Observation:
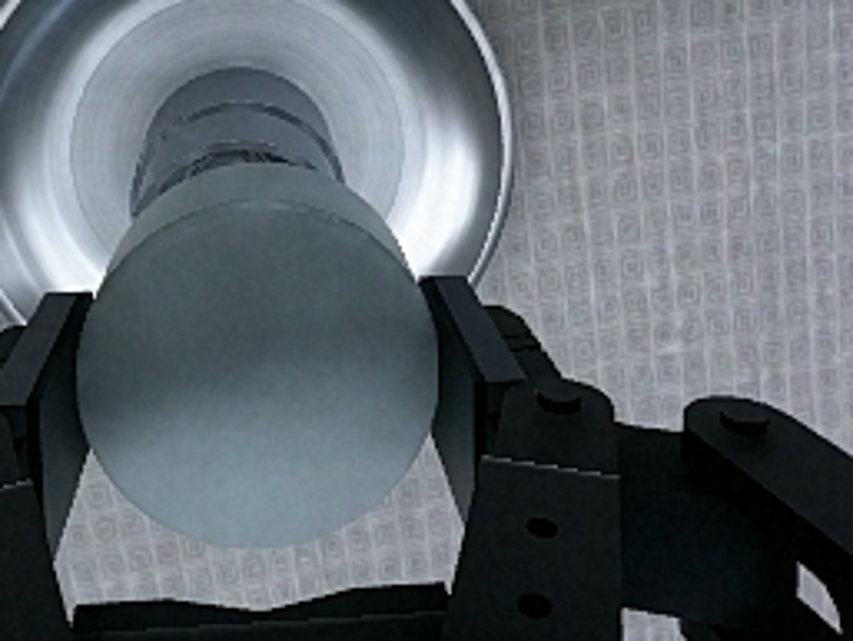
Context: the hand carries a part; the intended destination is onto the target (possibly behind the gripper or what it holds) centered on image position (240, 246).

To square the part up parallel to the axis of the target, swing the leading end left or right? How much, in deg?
Left, 1°

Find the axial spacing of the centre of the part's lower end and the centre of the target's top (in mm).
38.5 mm

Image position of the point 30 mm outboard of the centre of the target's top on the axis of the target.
(242, 321)

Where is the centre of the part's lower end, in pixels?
(259, 315)

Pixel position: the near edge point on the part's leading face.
(254, 161)

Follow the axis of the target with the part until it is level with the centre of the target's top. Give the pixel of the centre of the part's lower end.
(253, 219)

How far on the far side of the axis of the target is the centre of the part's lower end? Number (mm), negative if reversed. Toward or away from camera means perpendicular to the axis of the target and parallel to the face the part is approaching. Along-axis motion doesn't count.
-5.6

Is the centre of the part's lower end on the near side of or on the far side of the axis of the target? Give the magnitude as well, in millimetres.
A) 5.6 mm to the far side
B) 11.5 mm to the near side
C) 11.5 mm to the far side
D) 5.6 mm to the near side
D

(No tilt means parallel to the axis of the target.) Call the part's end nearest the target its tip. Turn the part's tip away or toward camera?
toward

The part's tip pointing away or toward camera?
away

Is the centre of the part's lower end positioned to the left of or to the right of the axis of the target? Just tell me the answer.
Right

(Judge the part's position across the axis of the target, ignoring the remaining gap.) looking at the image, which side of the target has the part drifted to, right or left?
right

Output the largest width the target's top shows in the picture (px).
222 px

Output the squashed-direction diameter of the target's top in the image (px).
201 px
